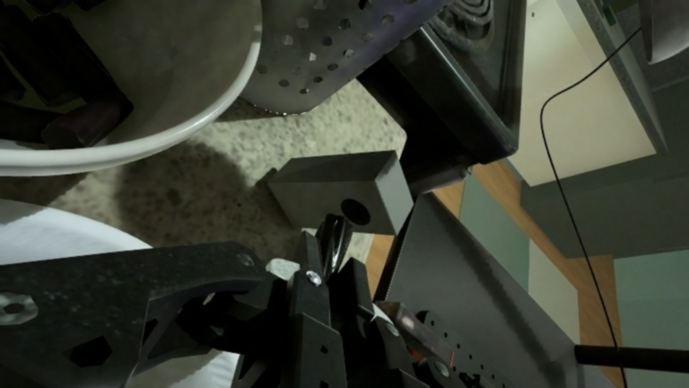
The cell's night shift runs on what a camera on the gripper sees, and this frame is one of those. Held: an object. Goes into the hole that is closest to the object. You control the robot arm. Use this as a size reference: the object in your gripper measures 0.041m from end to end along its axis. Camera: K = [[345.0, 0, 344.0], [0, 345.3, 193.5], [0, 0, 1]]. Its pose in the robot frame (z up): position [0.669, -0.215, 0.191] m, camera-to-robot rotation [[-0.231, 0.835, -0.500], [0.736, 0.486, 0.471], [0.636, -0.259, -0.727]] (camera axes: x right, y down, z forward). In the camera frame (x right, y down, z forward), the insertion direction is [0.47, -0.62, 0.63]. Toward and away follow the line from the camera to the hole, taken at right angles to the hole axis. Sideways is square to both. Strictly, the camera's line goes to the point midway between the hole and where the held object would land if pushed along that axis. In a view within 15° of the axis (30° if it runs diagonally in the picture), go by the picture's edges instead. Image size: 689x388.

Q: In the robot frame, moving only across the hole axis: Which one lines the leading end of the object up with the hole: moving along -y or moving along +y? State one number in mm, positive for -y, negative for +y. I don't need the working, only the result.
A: -8
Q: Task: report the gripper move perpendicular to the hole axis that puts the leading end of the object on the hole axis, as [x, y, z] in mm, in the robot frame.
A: [2.8, 7.8, -9.6]
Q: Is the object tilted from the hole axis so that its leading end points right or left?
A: left
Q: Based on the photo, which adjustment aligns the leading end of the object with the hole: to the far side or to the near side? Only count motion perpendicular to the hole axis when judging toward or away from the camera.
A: far side
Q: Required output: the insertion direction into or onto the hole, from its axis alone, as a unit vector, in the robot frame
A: [-0.94, 0.34, 0.00]
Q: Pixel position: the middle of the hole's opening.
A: (355, 212)
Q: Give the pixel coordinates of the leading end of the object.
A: (338, 224)
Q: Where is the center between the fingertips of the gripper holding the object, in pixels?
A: (322, 268)
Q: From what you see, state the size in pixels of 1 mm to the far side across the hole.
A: 1.1
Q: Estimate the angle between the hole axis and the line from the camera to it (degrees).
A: 52
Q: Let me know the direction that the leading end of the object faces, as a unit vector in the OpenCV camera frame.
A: [0.29, -0.69, 0.67]
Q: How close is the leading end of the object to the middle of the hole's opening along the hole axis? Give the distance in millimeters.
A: 21 mm
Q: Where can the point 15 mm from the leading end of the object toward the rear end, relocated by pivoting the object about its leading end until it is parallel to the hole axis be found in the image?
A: (322, 247)
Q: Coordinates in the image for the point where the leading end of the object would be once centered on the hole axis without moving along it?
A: (336, 239)
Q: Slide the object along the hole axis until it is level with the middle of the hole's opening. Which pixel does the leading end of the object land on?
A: (357, 196)
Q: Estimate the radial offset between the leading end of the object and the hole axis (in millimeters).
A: 13
